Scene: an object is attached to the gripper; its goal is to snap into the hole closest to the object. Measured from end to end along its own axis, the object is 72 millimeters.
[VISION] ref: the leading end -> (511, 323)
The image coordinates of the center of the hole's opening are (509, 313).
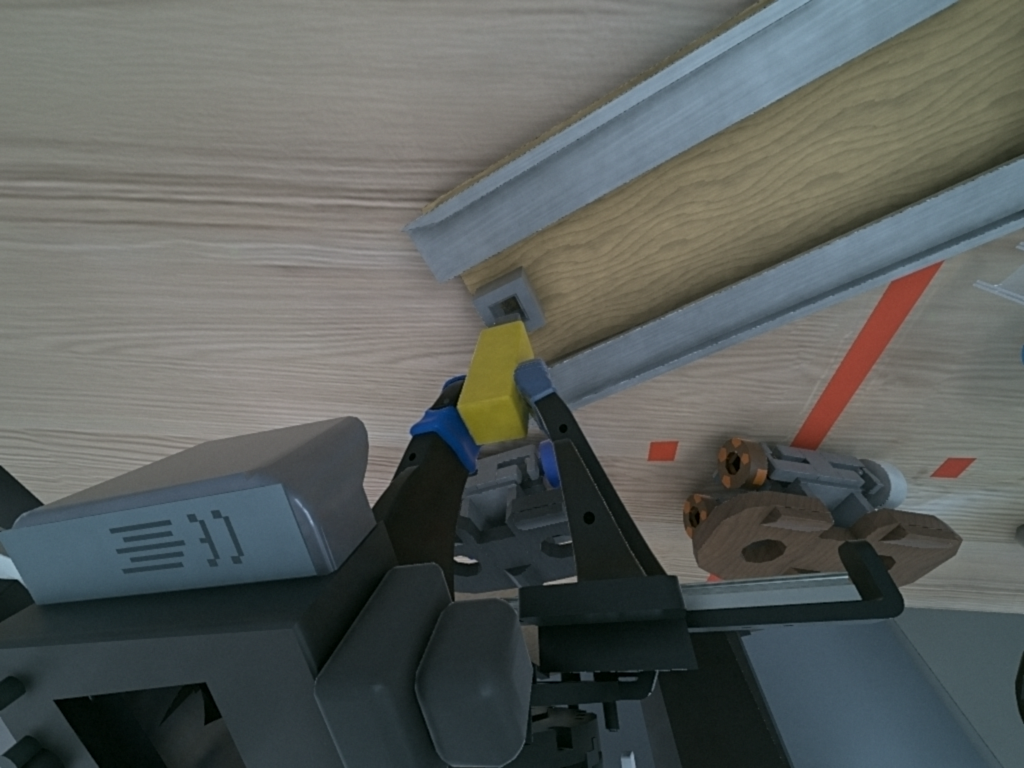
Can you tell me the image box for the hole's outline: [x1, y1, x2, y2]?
[488, 294, 529, 331]
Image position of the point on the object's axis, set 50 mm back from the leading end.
(499, 384)
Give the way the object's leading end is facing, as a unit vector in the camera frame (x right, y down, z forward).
[0.09, -0.60, 0.79]
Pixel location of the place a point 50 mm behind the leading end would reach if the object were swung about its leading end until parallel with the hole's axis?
(504, 379)
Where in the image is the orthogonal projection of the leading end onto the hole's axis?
(508, 318)
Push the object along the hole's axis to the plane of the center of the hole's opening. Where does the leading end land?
(512, 318)
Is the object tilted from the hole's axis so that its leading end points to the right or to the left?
Right
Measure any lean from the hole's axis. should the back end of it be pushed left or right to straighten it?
right
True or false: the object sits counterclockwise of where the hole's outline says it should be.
False.
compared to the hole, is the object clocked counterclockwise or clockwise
clockwise
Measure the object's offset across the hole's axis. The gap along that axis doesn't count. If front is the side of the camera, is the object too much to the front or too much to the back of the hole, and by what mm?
Too much to the back, 2.4 mm.
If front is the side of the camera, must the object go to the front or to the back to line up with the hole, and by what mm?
To the front, 2.4 mm.
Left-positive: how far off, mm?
-1.9 mm
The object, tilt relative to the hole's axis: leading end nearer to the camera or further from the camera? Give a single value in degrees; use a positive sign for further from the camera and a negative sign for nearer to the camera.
-3
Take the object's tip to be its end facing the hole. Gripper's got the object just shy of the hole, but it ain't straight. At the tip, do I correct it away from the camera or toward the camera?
Away
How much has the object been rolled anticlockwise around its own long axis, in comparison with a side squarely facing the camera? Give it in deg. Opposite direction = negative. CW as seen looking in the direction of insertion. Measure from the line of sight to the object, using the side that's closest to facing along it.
+28
